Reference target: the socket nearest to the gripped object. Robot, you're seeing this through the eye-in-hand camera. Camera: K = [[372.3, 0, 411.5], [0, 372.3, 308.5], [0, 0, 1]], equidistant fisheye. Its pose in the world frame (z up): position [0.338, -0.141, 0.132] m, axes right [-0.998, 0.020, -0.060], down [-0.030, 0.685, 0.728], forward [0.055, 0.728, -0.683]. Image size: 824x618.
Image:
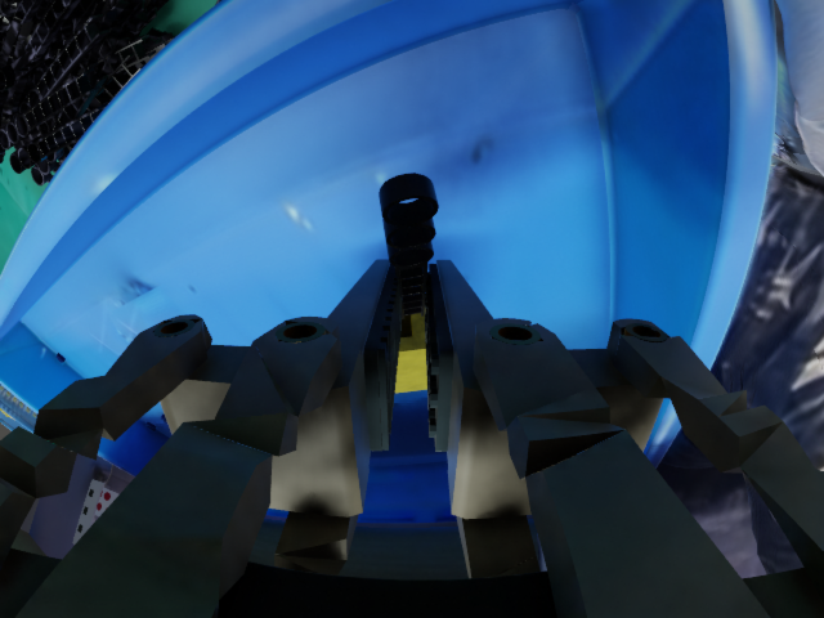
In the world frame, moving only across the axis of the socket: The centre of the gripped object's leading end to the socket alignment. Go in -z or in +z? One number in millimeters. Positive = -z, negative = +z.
-2.3

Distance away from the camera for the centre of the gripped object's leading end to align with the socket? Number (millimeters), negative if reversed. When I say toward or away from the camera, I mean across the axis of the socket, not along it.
-1.4

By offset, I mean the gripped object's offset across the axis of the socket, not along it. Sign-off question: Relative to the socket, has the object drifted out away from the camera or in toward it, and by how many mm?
Out away from the camera, 1.4 mm

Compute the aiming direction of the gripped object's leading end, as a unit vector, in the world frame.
[0.03, 0.90, -0.43]

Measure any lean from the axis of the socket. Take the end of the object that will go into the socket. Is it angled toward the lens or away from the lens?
Away from the lens

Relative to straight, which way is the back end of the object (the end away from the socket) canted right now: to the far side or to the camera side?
Camera side

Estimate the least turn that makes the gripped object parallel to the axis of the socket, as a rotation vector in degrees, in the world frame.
[13, 0, 2]

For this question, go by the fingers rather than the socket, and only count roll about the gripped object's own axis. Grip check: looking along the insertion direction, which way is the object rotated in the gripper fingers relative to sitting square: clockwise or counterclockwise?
Counterclockwise

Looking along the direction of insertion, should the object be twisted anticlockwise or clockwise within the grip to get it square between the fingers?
clockwise

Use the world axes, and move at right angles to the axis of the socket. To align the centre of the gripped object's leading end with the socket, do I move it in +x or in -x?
+x

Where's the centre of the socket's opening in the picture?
[393, 325]

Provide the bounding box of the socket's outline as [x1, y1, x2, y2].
[374, 310, 414, 340]

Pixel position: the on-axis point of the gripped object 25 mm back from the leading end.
[411, 283]

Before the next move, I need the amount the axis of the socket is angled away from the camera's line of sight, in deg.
29

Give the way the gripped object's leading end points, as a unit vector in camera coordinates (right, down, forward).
[0.01, 0.30, 0.95]

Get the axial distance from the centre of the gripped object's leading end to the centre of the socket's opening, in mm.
5.8

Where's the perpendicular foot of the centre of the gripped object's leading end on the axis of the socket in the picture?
[392, 316]

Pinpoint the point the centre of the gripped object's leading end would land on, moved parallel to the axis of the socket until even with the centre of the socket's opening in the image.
[412, 319]
